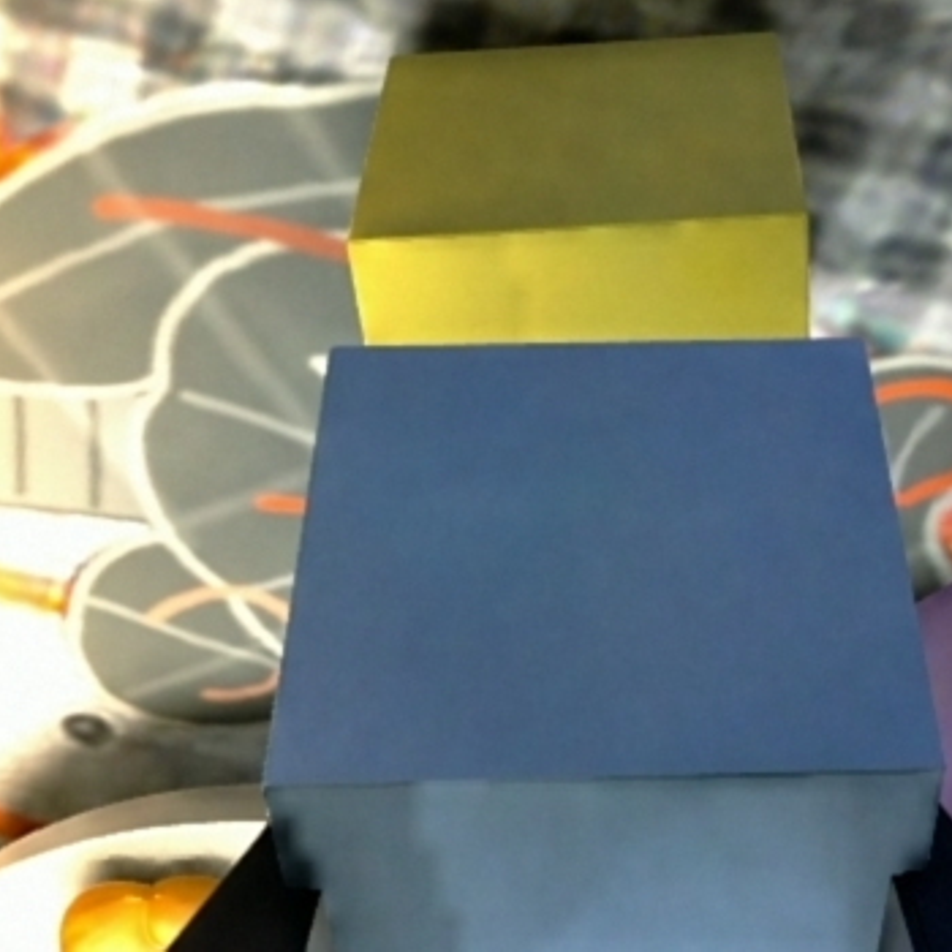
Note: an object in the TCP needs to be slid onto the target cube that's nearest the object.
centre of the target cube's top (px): x=594, y=410
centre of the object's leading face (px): x=601, y=530
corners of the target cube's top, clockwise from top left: x=342, y=238, x=811, y=209, x=815, y=560, x=407, y=584
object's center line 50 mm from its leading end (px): x=608, y=884
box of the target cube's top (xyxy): [342, 209, 815, 584]
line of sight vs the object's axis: 46°
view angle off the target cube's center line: 36°
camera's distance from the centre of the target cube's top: 25.7 cm
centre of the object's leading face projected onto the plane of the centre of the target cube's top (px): x=602, y=356
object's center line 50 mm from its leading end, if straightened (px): x=599, y=853

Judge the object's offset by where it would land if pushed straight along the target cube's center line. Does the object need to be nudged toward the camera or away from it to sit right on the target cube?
Away from it

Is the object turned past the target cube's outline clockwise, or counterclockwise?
clockwise

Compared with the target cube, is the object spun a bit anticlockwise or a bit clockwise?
clockwise

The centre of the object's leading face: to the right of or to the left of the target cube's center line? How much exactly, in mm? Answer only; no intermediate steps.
right, 1.1 mm

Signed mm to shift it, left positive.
1.1 mm

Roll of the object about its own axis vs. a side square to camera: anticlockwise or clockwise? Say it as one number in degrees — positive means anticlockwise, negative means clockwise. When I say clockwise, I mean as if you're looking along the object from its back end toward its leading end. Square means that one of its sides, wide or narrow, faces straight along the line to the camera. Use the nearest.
0

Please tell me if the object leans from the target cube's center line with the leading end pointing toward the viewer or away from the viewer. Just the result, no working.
toward

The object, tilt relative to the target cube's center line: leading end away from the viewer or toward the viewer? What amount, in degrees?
toward, 6°
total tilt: 6°
